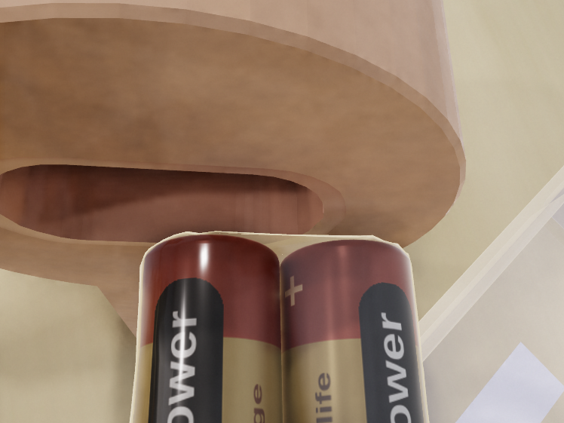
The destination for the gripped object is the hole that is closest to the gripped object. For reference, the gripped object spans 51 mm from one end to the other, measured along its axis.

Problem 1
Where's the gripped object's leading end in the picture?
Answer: [280, 247]
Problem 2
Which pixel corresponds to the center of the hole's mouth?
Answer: [162, 211]
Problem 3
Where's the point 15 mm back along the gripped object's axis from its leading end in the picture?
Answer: [283, 391]
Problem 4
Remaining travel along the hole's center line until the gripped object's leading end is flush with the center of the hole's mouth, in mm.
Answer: 2.4 mm
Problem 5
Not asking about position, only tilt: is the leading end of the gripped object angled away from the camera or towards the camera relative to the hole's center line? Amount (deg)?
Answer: away, 1.2°
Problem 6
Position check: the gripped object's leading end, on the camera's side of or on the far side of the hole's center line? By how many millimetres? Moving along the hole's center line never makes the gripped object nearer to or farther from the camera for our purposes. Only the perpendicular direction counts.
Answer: far side, 3.6 mm
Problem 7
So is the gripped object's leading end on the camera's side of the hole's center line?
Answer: no
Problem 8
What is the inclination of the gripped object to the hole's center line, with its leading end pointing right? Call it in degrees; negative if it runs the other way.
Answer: -0.3
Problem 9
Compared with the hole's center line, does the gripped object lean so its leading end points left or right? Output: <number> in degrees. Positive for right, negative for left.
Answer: -0.3
